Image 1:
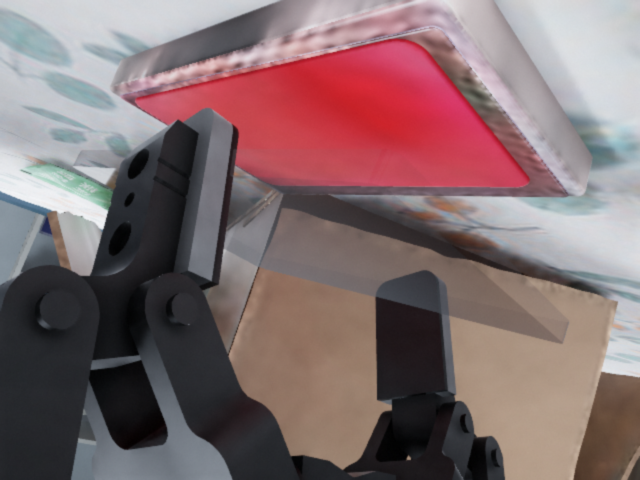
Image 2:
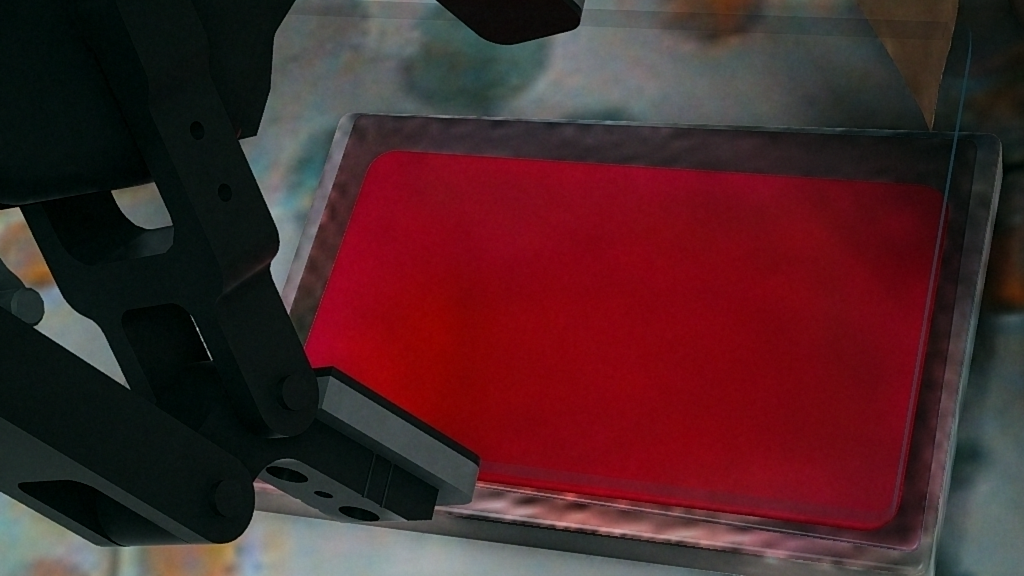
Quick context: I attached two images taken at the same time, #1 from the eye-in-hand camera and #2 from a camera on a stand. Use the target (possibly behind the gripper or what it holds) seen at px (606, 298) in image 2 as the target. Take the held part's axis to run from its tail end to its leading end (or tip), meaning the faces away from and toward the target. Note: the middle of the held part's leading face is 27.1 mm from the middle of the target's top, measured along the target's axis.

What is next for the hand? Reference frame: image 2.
Swing the held part's tail end 4.8 deg away from the camera, pivoting on its leading end. Shift the held part 0.48 cm right. Then push it straight on.
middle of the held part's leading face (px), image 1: (297,228)
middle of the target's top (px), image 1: (324,147)
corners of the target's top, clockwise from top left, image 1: (116,99), (432,25), (575,205), (281,195)
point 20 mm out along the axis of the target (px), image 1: (304,209)
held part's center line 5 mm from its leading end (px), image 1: (290,244)
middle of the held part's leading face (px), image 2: (549,233)
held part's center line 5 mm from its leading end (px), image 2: (543,219)
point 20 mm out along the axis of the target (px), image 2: (583,240)
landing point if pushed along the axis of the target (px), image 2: (582,313)
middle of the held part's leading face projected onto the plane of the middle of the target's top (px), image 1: (325,141)
